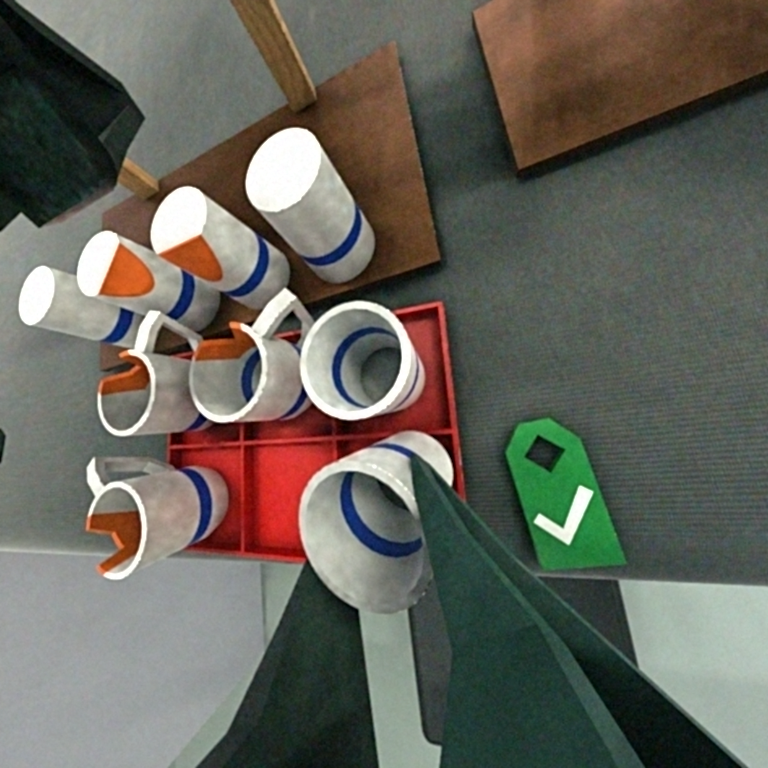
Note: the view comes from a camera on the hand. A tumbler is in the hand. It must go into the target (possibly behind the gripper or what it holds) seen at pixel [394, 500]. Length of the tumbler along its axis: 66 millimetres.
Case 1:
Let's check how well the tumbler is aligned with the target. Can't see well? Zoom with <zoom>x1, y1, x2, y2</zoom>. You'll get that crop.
<zoom>270, 270, 630, 630</zoom>
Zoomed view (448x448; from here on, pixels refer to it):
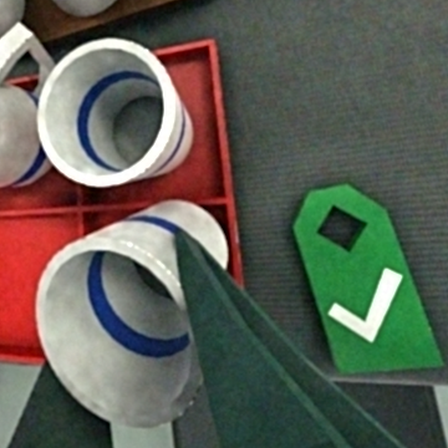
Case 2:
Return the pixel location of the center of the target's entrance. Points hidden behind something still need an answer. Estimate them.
x=155, y=286
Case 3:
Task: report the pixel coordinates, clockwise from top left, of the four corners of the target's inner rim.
x=81, y=211, x=226, y=203, x=245, y=378, x=89, y=363
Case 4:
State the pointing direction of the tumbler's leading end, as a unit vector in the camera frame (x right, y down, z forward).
[0.39, -0.04, 0.92]
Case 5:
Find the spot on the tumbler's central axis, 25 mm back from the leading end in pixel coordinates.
x=160, y=269
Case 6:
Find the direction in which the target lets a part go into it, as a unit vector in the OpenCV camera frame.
[0.30, 0.10, 0.95]
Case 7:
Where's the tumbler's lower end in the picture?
x=179, y=247
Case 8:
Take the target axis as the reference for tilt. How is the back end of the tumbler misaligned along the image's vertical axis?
Tilted down
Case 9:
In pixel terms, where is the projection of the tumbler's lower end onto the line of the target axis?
x=152, y=290
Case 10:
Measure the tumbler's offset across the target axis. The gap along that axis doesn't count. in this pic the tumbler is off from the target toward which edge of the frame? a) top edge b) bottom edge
a
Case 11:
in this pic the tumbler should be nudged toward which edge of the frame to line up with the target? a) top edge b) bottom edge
b
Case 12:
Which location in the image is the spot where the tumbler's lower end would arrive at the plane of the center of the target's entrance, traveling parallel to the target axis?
x=181, y=245
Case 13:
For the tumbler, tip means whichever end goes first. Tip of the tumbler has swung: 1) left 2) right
2
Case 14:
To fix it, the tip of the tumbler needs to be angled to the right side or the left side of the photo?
It needs to be angled to the left side.
